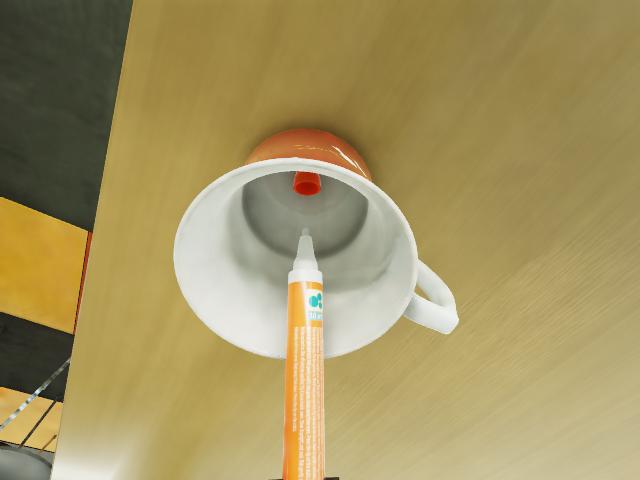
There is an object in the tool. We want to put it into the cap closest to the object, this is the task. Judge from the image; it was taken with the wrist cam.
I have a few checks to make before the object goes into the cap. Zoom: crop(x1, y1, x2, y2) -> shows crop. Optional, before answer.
crop(250, 160, 370, 280)
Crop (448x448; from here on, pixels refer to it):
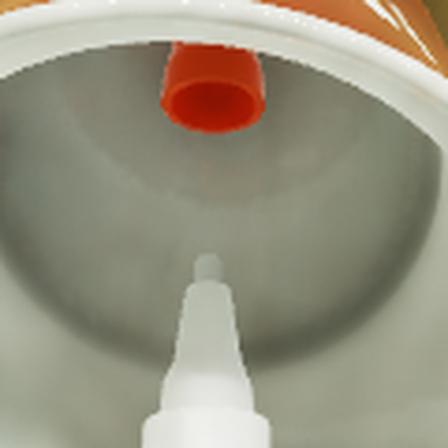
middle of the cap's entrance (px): (213, 105)
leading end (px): (208, 257)
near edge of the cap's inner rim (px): (213, 81)
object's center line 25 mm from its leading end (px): (207, 428)
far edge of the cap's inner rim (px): (212, 128)
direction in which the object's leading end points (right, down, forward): [-0.01, -0.92, 0.40]
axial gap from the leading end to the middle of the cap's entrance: 0.0235 m
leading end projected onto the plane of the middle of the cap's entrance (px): (211, 114)
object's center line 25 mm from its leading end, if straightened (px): (205, 429)

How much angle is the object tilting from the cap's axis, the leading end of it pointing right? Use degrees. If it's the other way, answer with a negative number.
-1

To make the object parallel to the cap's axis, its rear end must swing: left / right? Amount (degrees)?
left, 1 degree

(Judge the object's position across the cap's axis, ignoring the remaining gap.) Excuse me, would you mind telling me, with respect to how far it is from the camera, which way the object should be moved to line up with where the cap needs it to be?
Nearer the camera

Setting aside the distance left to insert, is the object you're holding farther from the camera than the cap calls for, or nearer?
Farther
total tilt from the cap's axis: 2 degrees
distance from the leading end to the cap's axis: 0.0024 m
